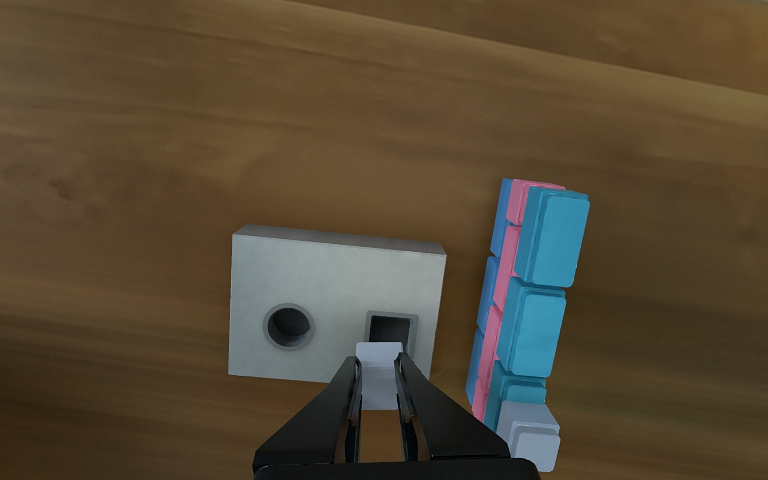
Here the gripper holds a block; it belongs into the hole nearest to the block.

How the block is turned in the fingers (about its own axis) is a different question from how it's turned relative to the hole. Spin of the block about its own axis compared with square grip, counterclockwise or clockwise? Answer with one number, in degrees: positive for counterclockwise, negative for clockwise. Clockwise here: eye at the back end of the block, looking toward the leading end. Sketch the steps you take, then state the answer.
Across its leading end, its midline runs from (356, 359) to (401, 359)
Square in the fingers, that would run from (356, 360) to (401, 358)
So it's rolled about 2° clockwise
Answer: -2
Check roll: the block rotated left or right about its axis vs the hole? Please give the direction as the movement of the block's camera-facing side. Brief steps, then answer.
Across its leading end, its midline runs from (356, 359) to (401, 359)
Matched to the hole, that would run from (356, 357) to (401, 360)
So it's rolled about 6° left
Answer: Left
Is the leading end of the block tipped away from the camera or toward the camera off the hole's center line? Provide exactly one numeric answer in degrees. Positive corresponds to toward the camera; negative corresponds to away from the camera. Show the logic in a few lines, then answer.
If it were straight, the block would be seen about 28° from end-on
It's seen about 43° from end-on
Its back end leans 43 - 28 = 15° away from the camera, so its leading end points toward the camera
Answer: 15
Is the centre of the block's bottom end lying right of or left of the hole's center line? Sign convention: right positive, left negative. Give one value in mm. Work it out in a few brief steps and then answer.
Leading end at (379, 359), hole at (390, 336)
Gap along the axis ≈ 28.4 mm
Pushed straight in, it lands at (378, 332)
Its miss has a component of 11.3 px left
Scale that way ≈ 1.97 px/mm
Offset = 11.3 / 1.97 = 5.7 mm
Answer: -5.7
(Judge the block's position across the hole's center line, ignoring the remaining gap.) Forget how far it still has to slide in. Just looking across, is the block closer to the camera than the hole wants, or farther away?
closer
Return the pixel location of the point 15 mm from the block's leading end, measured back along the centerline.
(379, 384)
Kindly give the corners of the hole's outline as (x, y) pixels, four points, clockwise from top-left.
(371, 315), (413, 318), (408, 357), (367, 353)
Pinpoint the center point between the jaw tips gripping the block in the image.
(379, 370)
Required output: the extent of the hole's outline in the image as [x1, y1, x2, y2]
[367, 315, 413, 357]
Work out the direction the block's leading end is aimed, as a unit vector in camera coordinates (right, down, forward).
[-0.03, -0.46, 0.89]
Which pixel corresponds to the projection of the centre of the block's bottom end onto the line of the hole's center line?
(392, 364)
